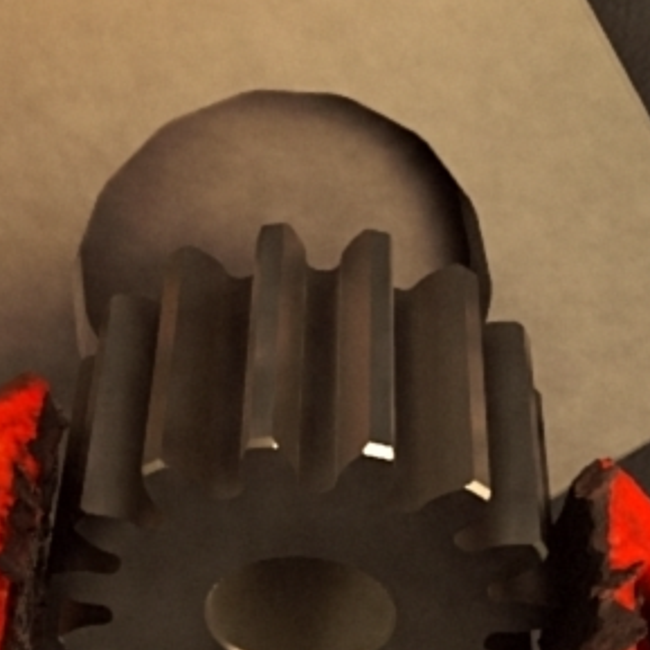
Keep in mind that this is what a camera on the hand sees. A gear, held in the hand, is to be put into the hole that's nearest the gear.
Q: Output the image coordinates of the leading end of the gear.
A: (308, 397)
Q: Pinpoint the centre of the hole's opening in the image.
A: (282, 302)
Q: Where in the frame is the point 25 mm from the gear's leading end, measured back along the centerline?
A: (300, 613)
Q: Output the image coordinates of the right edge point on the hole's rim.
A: (489, 257)
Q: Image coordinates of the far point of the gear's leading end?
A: (355, 539)
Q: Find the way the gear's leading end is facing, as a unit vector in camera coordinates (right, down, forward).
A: [0.05, -0.76, 0.65]
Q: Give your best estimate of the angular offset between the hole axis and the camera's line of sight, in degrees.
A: 16 degrees
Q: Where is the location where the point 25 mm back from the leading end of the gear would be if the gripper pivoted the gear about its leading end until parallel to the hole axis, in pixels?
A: (330, 500)
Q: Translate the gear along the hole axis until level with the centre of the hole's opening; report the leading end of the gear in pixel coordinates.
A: (286, 296)
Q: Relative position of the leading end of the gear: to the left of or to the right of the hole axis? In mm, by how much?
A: right, 1 mm
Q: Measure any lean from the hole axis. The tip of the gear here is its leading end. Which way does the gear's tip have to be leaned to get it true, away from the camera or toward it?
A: Away
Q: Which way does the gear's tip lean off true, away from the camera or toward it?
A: Toward
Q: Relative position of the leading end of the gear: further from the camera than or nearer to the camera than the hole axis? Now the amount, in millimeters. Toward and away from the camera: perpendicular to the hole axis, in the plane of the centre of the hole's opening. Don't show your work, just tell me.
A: nearer, 1 mm
